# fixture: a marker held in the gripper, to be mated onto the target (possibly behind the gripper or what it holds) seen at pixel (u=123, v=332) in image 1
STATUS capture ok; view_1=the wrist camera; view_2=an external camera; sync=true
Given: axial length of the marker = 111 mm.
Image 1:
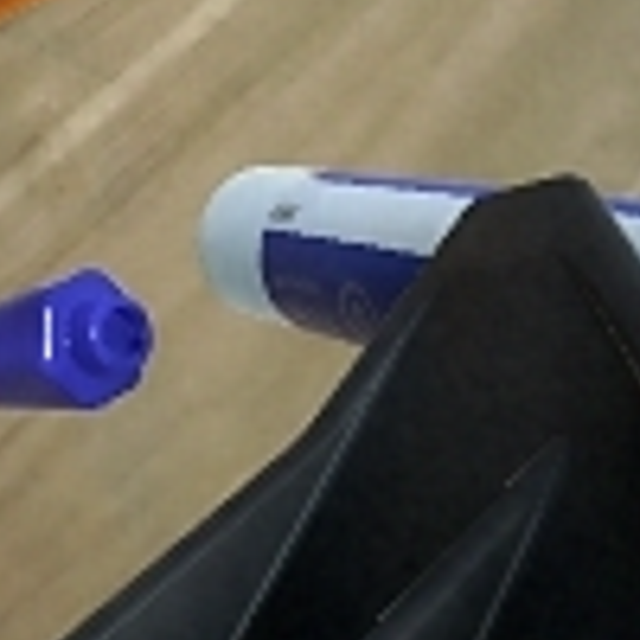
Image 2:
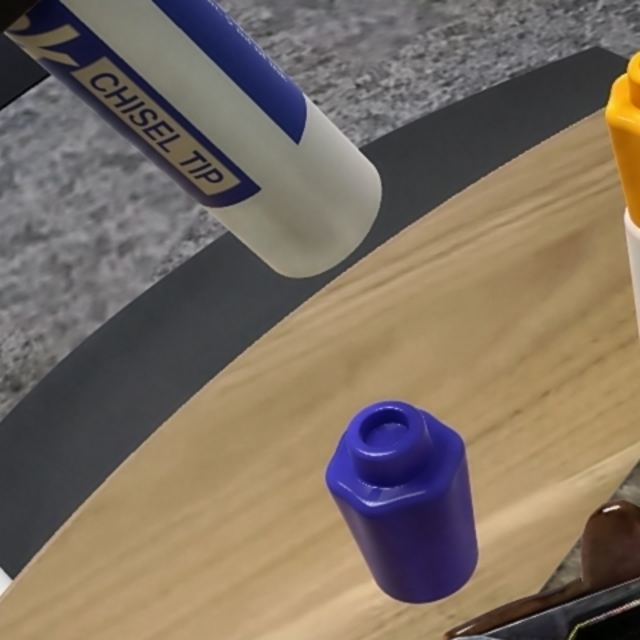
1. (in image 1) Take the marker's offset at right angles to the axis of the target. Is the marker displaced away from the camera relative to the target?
No
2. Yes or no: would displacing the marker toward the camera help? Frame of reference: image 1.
No
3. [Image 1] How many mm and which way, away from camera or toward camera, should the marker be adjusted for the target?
1.6 mm away from the camera.
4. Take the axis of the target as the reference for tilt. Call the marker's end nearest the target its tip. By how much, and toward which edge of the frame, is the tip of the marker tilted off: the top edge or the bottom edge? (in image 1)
11° toward the top edge
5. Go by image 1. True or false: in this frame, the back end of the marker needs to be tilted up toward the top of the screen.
True
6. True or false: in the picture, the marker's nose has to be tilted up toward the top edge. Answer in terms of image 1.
False
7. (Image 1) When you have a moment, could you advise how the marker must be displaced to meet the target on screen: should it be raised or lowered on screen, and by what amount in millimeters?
Lowered, 7.6 mm
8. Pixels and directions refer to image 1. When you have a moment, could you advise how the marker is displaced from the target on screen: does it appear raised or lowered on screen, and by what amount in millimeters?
Raised, 7.6 mm
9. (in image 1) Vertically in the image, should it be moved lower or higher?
Lower
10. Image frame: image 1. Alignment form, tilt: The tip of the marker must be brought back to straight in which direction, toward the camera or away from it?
The tip must be brought back 20° toward the camera.
